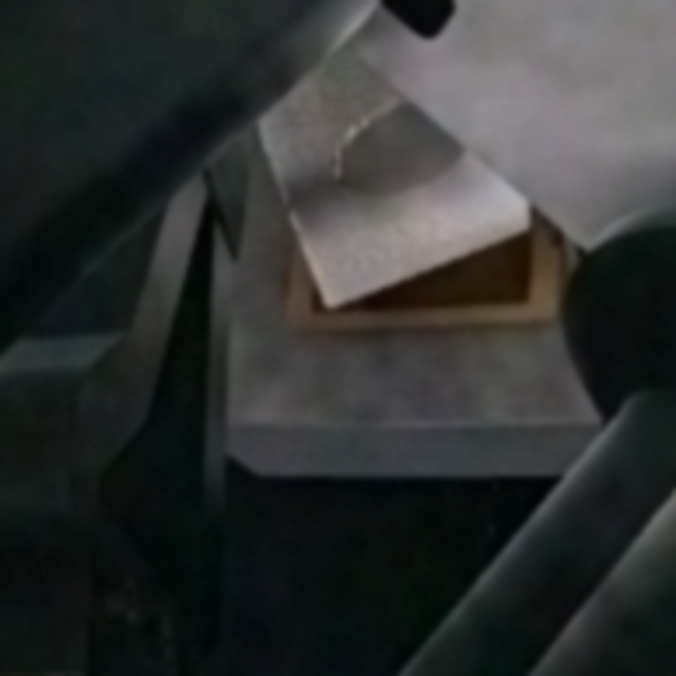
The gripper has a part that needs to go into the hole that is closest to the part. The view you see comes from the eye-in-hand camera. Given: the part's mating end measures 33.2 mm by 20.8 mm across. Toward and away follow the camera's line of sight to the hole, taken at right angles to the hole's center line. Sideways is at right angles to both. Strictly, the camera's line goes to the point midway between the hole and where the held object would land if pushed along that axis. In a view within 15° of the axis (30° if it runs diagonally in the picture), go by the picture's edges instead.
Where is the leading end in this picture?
(407, 217)
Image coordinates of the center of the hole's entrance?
(423, 241)
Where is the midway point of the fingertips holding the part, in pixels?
(378, 39)
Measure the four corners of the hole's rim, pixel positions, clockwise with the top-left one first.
(328, 184), (536, 166), (529, 303), (310, 313)
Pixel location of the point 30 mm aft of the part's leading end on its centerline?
(380, 103)
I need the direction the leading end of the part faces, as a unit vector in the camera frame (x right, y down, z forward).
[0.12, 0.62, 0.78]
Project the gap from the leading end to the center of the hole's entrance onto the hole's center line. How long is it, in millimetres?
8.5 mm
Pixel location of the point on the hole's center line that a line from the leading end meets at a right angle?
(405, 217)
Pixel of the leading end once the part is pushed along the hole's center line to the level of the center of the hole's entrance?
(424, 241)
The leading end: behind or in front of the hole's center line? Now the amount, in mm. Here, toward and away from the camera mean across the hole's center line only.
in front, 0.1 mm
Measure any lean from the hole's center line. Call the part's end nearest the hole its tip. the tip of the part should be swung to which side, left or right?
right
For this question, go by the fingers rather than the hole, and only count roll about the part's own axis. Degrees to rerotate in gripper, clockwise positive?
+18°
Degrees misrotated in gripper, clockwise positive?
-18°
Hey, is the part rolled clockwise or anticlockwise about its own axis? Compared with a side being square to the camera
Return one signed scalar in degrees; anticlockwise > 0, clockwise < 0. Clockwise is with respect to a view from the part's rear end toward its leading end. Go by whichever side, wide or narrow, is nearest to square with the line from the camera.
10
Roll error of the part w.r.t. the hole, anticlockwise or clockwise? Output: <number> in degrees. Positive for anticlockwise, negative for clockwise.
27
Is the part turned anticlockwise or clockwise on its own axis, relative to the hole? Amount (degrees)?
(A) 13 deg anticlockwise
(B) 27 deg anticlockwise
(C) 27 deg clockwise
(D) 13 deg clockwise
B
